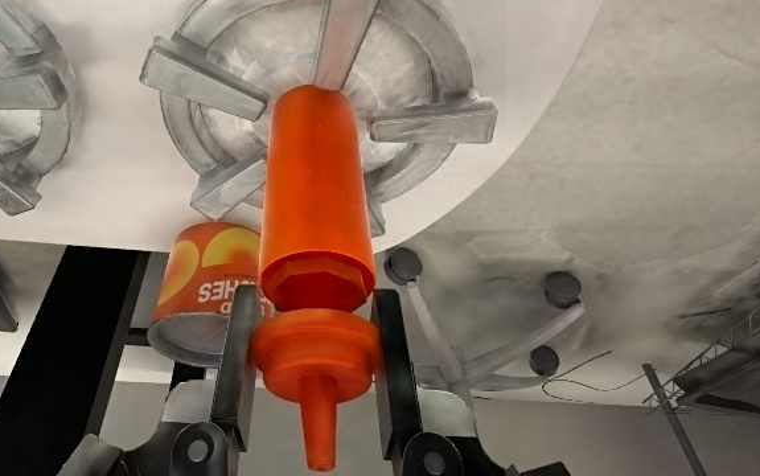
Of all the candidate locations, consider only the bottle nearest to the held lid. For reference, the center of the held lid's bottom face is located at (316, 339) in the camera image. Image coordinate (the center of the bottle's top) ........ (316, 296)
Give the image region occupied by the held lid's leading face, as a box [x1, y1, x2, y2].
[252, 307, 381, 366]

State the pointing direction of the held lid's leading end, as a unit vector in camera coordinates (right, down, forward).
[0.04, -0.69, 0.72]

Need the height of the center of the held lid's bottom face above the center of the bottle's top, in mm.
13 mm

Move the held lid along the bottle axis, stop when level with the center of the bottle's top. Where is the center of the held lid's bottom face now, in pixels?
(316, 297)

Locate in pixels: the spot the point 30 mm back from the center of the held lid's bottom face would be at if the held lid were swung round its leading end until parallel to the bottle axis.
(317, 466)

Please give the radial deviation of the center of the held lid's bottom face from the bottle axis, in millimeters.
0 mm
